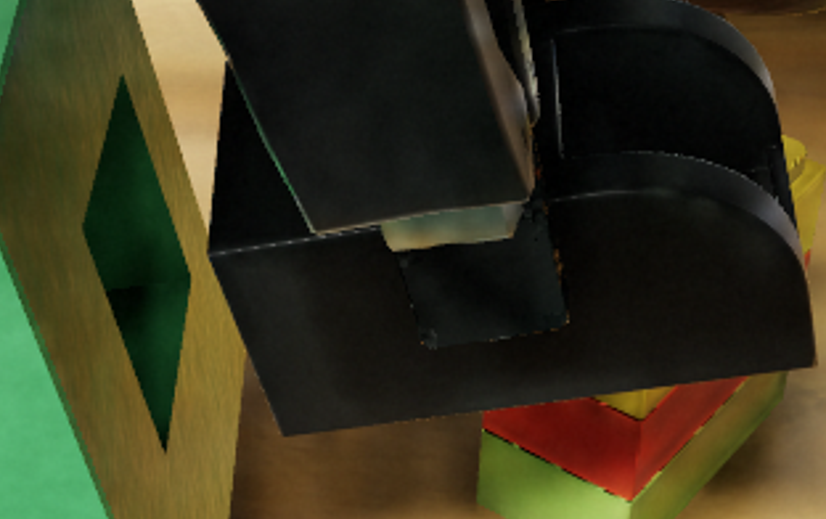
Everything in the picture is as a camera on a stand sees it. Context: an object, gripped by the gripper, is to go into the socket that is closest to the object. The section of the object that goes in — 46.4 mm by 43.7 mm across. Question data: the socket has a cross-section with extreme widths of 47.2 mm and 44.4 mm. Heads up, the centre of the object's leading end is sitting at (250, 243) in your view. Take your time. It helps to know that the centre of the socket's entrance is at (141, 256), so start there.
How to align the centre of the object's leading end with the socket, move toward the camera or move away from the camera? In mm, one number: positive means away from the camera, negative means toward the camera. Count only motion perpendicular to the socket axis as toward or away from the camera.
0.4
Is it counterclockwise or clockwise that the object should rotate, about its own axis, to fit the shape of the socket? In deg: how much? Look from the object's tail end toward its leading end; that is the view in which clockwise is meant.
10.2° clockwise
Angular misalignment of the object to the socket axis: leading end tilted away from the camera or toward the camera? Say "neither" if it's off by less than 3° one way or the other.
neither
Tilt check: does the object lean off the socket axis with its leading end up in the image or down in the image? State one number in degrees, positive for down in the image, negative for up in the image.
-0.7
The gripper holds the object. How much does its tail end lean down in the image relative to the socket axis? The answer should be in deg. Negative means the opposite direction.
0.7
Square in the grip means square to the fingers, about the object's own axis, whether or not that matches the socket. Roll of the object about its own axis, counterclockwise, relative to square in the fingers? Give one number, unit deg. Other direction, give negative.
8.6
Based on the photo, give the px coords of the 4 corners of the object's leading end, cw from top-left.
(220, 45), (288, 232), (280, 441), (205, 258)
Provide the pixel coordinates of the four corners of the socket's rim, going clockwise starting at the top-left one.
(117, 57), (191, 278), (166, 460), (82, 231)
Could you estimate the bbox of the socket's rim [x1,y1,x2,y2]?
[82, 57, 191, 460]
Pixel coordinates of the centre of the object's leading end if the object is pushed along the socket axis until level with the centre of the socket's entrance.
(141, 259)
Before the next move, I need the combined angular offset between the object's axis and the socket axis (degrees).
1.0
